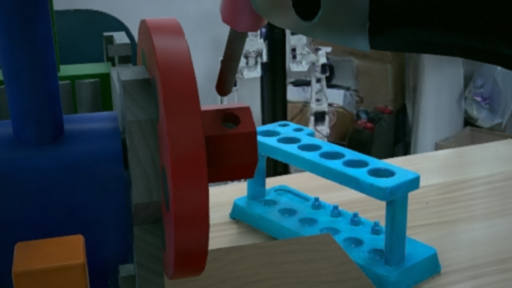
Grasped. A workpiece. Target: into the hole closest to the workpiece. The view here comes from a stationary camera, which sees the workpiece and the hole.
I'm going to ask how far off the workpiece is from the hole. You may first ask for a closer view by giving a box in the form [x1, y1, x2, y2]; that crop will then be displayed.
[130, 0, 300, 170]
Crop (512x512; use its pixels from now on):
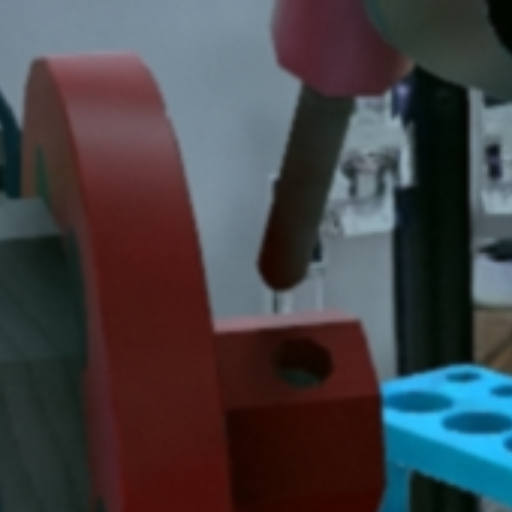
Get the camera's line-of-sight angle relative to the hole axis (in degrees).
38°
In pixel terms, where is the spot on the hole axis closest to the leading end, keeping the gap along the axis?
(303,355)
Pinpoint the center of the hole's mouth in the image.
(302,363)
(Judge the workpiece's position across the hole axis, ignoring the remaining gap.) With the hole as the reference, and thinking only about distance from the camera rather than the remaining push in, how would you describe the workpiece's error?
Further from the camera than the target
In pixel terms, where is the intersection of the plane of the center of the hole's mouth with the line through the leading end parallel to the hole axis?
(277,289)
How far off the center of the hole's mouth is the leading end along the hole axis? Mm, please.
1.3 mm
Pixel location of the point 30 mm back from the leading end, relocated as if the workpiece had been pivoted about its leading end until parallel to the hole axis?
(314,61)
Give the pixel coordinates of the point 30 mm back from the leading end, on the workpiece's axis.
(339,54)
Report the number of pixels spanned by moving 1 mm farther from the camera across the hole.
8.2
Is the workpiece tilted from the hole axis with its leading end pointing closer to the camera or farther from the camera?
closer
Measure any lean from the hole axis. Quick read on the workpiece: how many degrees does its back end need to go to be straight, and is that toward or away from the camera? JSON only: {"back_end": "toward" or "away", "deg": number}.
{"back_end": "toward", "deg": 3}
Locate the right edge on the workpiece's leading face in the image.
(301,285)
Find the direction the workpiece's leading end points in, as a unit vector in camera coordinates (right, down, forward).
[-0.21, 0.60, 0.77]
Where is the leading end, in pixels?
(278,280)
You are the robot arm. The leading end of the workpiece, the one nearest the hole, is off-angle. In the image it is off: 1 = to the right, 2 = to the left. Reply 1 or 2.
2
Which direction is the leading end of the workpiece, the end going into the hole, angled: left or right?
left
